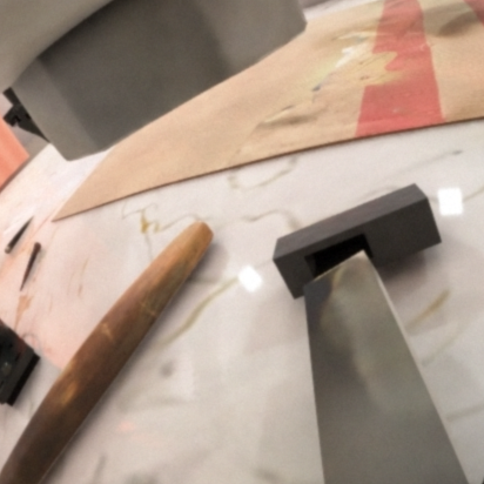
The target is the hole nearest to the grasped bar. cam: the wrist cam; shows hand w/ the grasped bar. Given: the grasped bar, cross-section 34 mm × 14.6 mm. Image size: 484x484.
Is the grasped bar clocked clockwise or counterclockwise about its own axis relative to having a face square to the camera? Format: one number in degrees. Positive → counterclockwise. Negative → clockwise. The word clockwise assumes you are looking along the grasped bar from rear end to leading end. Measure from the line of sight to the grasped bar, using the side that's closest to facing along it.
16.9

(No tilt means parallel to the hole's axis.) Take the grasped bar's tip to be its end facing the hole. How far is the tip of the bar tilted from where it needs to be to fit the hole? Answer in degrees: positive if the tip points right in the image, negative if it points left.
-4.7°

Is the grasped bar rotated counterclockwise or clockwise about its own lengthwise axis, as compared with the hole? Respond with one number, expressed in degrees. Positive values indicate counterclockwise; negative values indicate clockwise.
8.7
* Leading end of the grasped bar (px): (340, 279)
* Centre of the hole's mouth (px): (338, 257)
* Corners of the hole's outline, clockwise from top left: (303, 256), (363, 232), (373, 257), (315, 279)
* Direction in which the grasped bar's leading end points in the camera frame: [-0.10, -0.38, 0.92]
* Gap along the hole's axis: 23.9 mm
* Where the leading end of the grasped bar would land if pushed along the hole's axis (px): (338, 257)
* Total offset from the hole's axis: 0.6 mm
